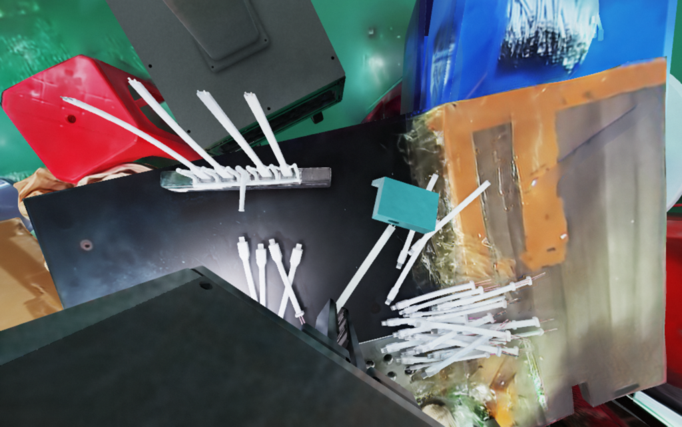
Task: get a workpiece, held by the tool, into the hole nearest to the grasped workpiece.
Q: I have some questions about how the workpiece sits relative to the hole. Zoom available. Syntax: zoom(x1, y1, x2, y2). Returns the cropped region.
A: zoom(370, 160, 470, 260)
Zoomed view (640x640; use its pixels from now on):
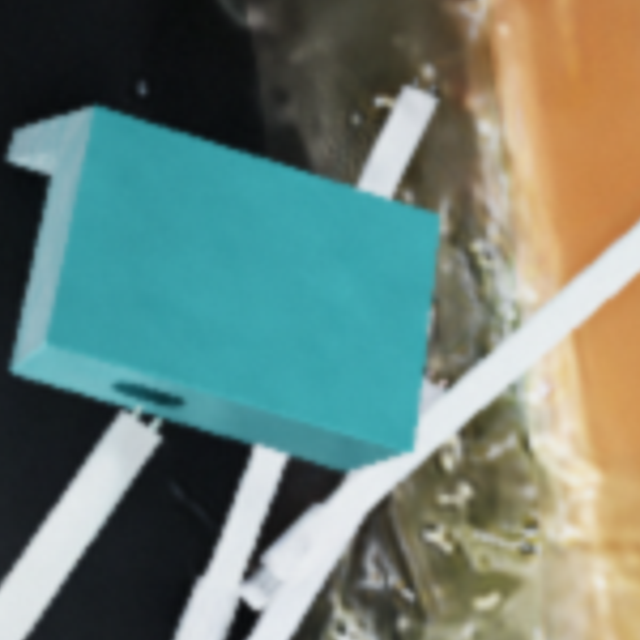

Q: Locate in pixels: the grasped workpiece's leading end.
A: (149, 412)

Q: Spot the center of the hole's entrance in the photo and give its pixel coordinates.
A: (148, 394)

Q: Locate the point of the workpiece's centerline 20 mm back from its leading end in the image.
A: (72, 530)

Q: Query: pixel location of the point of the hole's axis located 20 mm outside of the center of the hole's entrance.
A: (124, 527)

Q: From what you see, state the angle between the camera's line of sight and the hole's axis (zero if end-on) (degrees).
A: 71.6

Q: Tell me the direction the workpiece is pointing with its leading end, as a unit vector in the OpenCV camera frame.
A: [0.56, -0.83, 0.08]

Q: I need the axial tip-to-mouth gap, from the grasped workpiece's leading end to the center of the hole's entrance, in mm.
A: 4.0

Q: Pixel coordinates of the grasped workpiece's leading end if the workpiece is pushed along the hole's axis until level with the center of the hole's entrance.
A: (154, 385)

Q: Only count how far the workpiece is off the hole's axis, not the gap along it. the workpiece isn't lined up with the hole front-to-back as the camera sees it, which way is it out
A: forward, toward the camera

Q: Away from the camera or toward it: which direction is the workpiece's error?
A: Toward the camera.

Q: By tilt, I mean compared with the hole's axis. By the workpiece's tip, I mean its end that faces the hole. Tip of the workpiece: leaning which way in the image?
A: Right

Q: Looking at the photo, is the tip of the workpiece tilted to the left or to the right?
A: To the right.
